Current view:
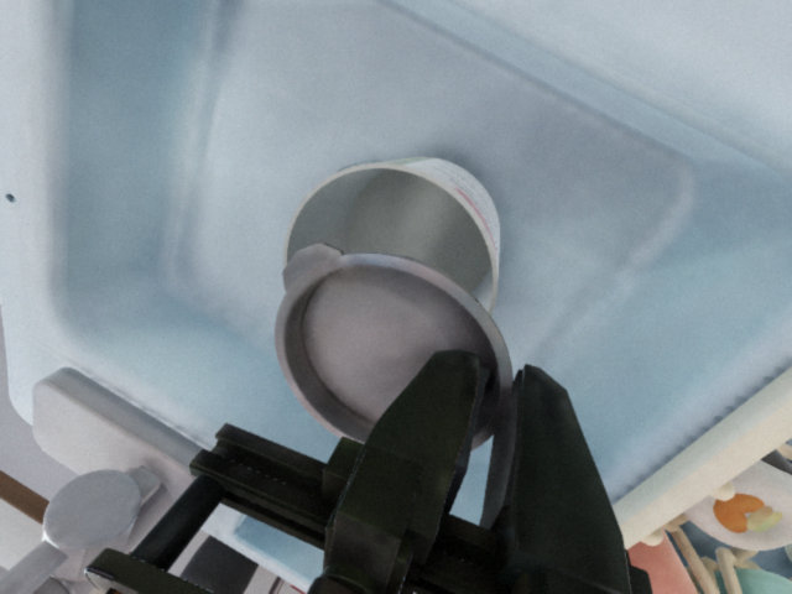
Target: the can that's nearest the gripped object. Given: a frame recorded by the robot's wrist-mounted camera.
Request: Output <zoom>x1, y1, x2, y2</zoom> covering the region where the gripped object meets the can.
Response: <zoom>120, 104, 610, 594</zoom>
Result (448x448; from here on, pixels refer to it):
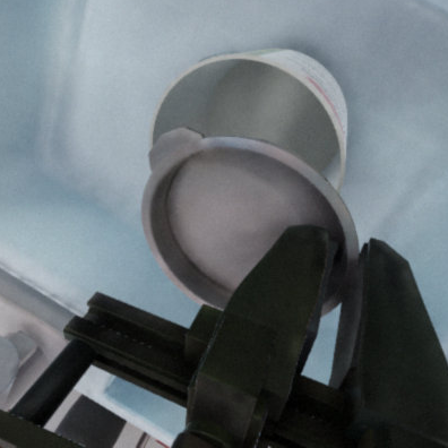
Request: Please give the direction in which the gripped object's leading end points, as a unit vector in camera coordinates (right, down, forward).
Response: [0.29, -0.42, 0.86]
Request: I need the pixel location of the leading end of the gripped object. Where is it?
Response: [251, 225]
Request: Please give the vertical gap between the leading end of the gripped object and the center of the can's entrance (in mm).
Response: 3.6 mm
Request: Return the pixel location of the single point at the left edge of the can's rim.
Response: [152, 153]
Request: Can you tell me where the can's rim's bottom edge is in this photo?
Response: [241, 245]
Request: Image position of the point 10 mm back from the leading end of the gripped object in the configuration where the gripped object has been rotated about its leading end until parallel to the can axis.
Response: [242, 242]
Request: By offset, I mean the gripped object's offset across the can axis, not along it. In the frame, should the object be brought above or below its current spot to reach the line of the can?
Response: Above
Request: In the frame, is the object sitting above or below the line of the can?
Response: Below
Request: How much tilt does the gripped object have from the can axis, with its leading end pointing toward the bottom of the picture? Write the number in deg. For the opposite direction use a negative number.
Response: -4
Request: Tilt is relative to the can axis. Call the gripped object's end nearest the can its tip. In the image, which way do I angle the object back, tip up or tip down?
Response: Tip down
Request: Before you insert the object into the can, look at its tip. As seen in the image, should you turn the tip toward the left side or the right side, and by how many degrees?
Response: The left side, 2 degrees
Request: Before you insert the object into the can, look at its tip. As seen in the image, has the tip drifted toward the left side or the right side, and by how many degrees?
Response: The right side, 2 degrees
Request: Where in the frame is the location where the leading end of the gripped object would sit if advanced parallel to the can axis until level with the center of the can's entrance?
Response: [254, 219]
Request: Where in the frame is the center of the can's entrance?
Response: [240, 161]
